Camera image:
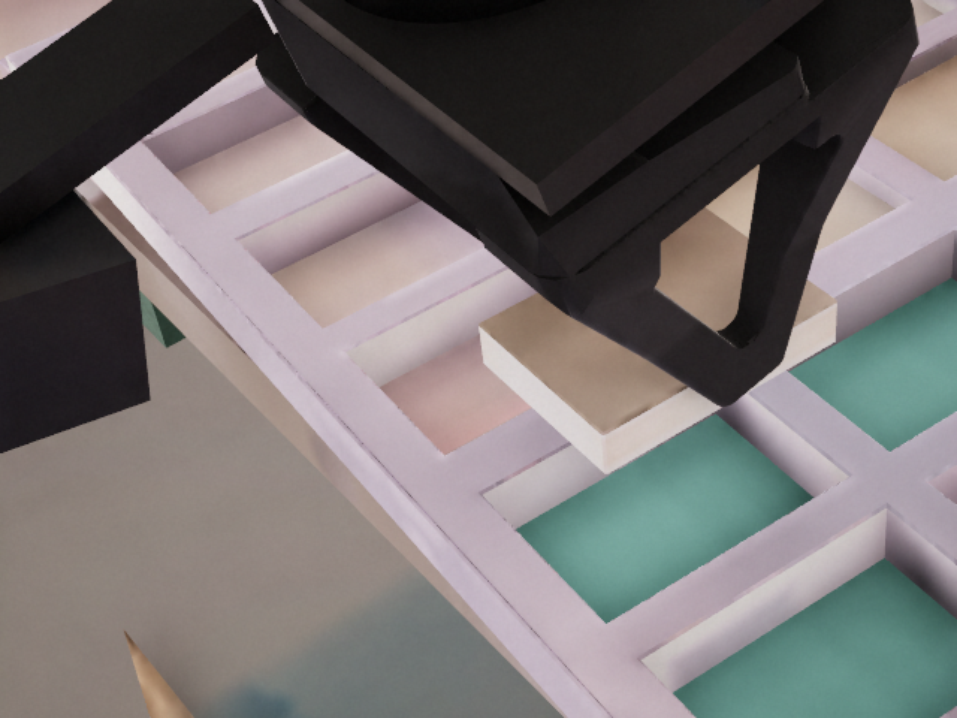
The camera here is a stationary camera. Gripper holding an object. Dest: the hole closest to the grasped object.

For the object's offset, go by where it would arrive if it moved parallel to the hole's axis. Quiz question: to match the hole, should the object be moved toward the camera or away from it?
Toward it
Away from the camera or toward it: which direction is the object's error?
Away from the camera.
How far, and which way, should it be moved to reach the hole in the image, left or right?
1 mm left
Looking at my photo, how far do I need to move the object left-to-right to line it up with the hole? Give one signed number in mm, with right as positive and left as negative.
-1 mm
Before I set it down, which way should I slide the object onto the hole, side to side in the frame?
Left
